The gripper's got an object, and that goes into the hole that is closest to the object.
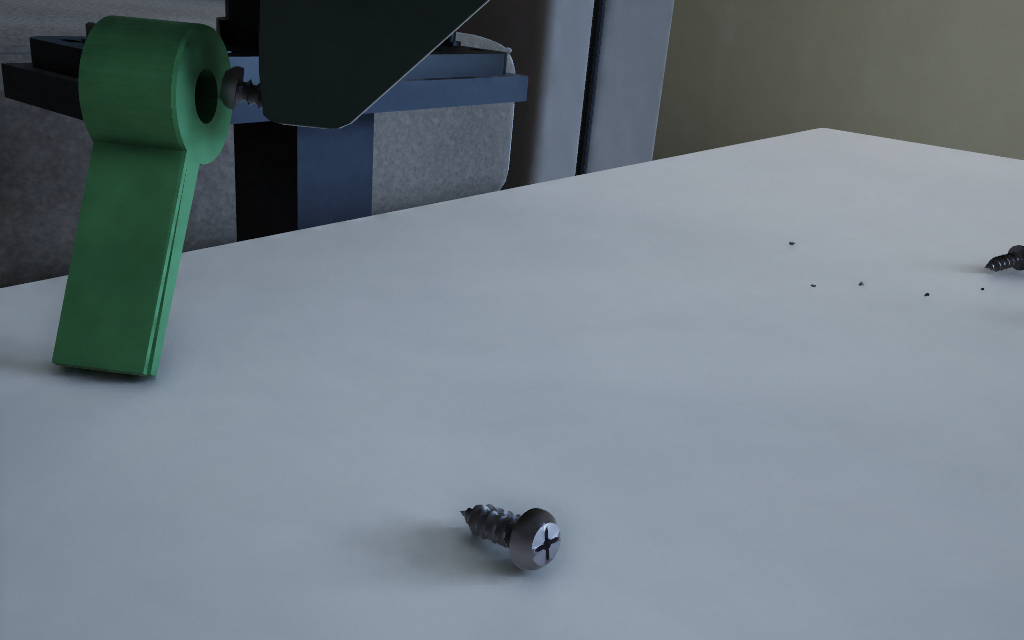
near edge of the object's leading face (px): (219, 85)
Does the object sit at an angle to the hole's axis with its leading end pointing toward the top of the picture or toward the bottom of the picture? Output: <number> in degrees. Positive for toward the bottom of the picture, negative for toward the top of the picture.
-11
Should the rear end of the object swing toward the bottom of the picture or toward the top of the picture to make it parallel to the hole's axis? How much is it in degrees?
up, 11°
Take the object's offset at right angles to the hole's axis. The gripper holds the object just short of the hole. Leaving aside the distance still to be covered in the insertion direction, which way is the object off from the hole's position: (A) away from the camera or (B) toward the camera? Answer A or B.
B
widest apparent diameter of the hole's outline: 56 px
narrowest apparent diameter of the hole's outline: 23 px
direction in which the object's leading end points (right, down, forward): [-0.94, -0.25, -0.22]
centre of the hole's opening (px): (206, 96)
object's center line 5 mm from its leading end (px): (257, 94)
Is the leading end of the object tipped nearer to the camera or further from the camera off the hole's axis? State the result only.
nearer
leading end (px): (222, 84)
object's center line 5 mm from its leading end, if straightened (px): (256, 87)
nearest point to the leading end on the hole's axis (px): (227, 98)
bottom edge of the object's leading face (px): (217, 105)
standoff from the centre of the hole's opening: 3.2 mm
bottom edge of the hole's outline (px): (205, 123)
